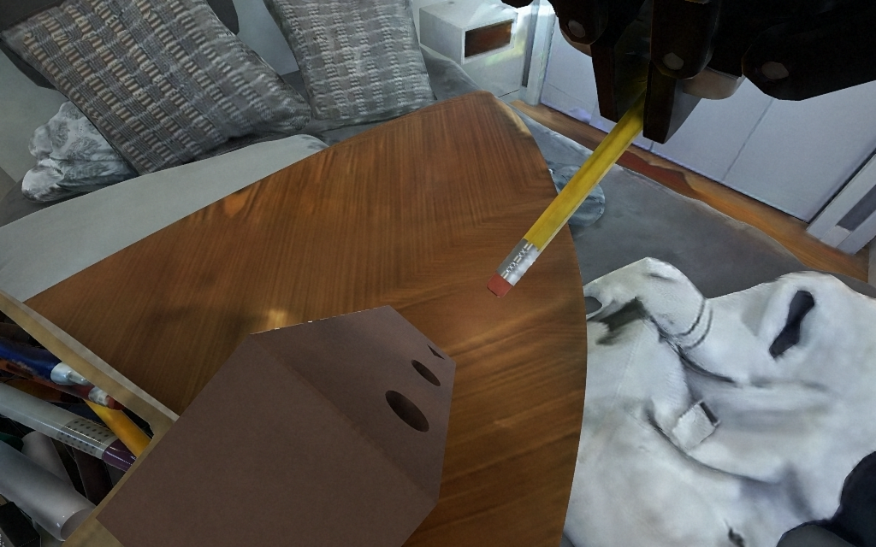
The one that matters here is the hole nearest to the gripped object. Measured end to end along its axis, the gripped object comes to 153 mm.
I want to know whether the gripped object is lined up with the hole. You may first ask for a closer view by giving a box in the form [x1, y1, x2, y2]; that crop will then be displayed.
[340, 220, 550, 430]
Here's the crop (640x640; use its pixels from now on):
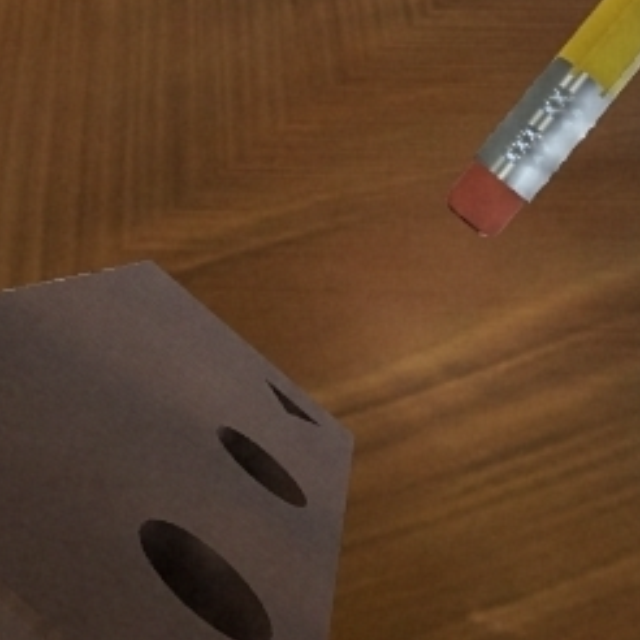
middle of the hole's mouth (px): (261, 465)
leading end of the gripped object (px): (464, 223)
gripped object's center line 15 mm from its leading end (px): (559, 109)
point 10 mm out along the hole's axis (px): (321, 394)
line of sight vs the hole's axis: 77°
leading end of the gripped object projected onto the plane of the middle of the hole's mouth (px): (252, 475)
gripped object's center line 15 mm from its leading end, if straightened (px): (560, 110)
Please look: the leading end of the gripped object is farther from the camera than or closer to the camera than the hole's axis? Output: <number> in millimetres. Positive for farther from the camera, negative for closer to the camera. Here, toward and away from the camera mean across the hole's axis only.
-6.3
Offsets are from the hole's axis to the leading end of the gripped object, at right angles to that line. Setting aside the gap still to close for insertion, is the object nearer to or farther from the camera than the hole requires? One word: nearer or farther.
nearer
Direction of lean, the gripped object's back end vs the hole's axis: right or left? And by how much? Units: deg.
1° left
